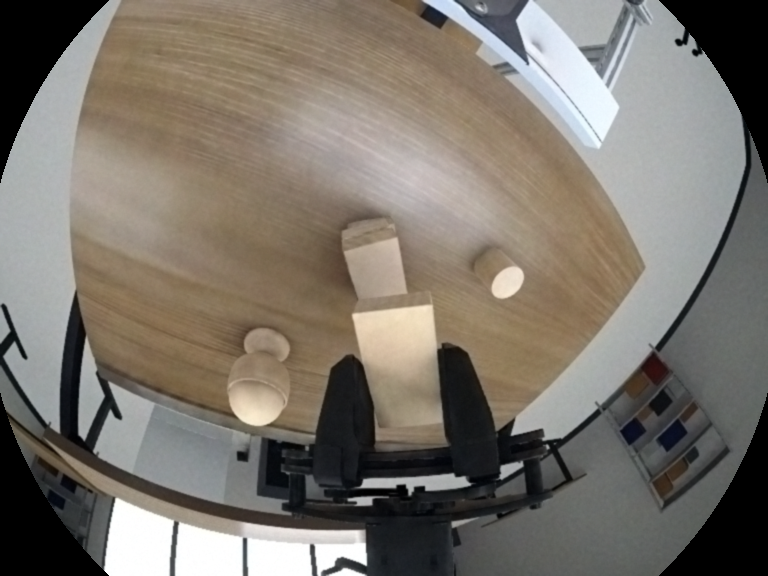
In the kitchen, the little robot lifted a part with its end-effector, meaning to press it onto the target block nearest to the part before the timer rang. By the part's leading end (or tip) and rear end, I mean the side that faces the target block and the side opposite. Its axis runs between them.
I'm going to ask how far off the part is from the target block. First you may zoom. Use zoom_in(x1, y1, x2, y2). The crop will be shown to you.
zoom_in(250, 140, 570, 460)
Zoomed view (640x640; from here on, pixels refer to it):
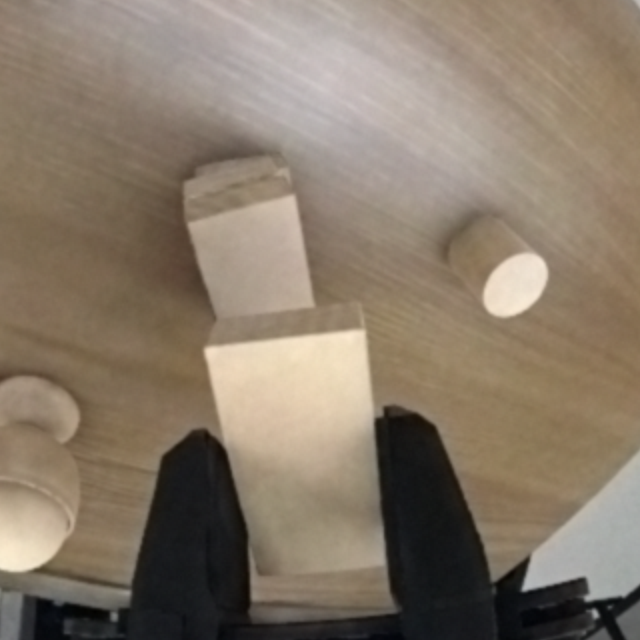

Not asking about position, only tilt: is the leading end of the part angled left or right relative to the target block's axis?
Right

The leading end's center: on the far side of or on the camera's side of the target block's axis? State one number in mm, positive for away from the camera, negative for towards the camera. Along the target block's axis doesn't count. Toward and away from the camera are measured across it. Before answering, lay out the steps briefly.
Leading end at (306, 434), target block at (262, 300)
Gap along the axis ≈ 48.9 mm
Pushed straight on, it lands at (270, 312)
Its miss has a component of 14.2 px away from the camera
Scale that way ≈ 2.82 px/mm
Offset = 14.2 / 2.82 = 5.0 mm
Answer: 5.0

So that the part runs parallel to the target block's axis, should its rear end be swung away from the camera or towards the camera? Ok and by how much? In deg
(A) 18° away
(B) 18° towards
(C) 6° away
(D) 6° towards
A

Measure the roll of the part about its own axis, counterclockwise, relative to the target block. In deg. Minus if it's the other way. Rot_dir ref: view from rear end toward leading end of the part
-2

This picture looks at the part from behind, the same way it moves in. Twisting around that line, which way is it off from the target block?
Clockwise.

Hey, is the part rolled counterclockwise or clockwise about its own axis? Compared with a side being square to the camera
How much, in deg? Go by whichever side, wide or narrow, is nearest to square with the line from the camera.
Counterclockwise, 10°

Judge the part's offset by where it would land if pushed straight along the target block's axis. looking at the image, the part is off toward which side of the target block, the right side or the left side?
the right side

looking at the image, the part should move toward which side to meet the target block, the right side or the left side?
the left side

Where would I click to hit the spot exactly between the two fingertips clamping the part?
(303, 435)

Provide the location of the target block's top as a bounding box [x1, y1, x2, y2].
[184, 194, 324, 386]

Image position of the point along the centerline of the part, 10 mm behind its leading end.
(305, 460)

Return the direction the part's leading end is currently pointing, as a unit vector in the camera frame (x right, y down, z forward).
[0.09, -0.31, 0.95]

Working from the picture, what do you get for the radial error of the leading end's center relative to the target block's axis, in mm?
5.2 mm
